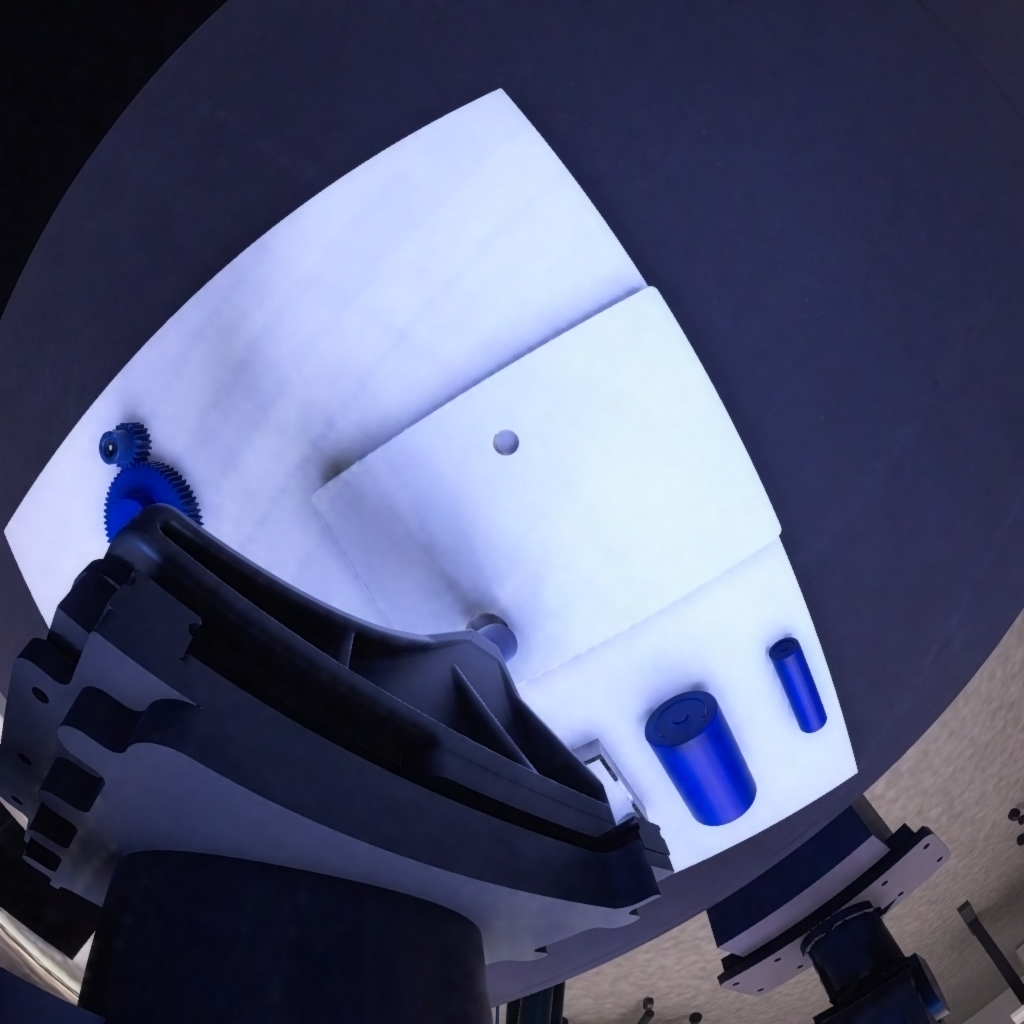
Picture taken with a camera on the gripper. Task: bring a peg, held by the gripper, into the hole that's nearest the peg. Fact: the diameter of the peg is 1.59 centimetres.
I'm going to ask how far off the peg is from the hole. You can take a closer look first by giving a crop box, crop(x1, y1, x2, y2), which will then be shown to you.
crop(430, 580, 540, 690)
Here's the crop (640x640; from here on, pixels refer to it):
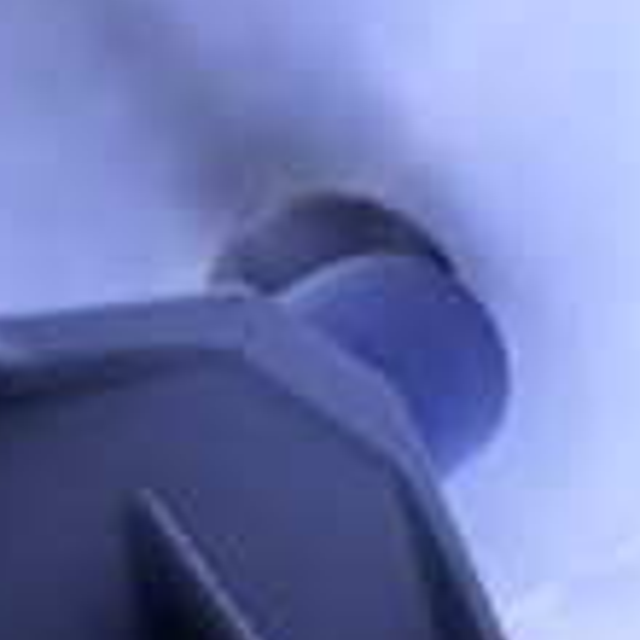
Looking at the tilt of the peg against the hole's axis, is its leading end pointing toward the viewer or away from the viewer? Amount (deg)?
8° away
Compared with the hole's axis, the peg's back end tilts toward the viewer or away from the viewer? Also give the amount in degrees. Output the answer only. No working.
8° toward
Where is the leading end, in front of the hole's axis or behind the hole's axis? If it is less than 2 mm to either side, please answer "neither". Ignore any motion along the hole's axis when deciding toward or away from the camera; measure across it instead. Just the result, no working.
neither
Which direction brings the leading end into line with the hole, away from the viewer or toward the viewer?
toward
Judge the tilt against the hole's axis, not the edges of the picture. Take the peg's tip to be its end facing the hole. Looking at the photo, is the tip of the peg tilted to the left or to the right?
To the right.
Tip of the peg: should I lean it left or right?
Left.
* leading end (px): [393, 371]
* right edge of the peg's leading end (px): [509, 405]
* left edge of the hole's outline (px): [205, 289]
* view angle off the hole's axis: 25°
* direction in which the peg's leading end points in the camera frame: [0.30, 0.02, 0.96]
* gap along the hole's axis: 3.8 mm
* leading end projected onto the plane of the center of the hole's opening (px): [398, 347]
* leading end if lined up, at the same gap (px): [327, 339]
